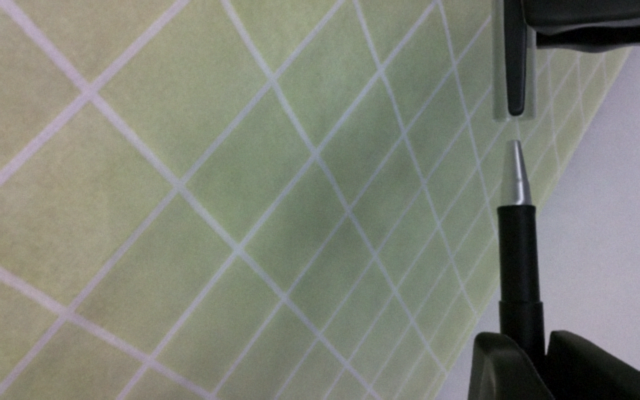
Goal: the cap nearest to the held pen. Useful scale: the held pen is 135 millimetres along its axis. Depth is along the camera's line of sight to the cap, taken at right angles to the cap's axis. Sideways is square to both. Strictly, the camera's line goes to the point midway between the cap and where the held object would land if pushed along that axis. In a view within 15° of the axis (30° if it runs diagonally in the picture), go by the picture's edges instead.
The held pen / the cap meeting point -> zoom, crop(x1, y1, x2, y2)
crop(400, 50, 590, 240)
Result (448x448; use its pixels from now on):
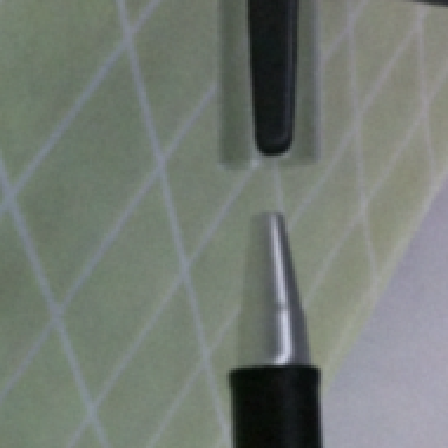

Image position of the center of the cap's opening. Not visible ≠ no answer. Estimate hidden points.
[269, 164]

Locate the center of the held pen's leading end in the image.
[266, 214]

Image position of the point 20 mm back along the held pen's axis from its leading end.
[275, 417]

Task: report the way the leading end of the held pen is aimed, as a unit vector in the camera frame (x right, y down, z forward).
[0.00, -0.99, 0.12]

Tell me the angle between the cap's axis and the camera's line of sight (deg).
84.0°

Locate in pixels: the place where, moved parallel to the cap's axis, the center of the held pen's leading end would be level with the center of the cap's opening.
[265, 164]

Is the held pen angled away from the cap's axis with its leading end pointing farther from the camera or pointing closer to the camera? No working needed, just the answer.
farther

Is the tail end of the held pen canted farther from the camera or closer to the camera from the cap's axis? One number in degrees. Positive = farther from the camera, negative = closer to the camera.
-8.6

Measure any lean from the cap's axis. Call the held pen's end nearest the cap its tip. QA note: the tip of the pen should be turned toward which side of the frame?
Right

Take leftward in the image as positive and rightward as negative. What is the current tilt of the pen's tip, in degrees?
2.0°
